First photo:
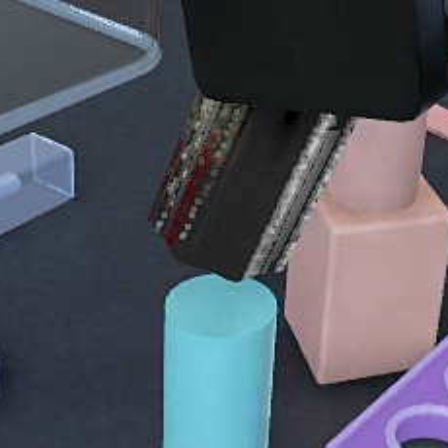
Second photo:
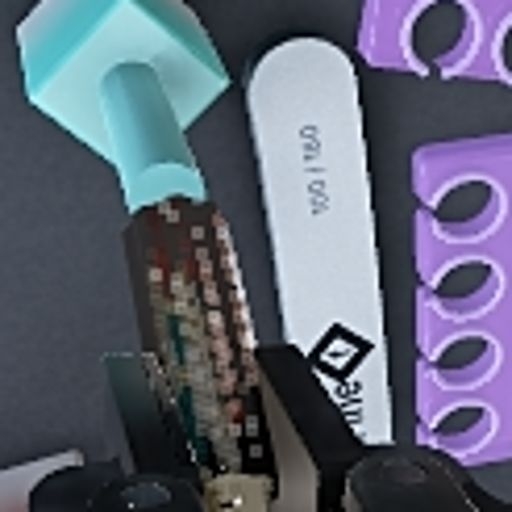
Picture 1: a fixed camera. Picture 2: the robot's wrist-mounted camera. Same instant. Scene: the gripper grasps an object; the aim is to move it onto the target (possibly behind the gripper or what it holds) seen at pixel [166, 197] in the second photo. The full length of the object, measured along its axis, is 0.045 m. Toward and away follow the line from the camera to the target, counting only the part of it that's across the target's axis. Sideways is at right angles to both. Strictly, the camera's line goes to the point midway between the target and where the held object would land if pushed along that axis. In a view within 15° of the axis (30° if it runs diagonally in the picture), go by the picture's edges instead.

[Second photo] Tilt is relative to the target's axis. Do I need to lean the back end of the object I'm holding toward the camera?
Yes.

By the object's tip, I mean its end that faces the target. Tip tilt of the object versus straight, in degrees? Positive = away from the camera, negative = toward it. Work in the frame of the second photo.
-19°

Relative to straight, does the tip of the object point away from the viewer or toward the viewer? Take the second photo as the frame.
toward
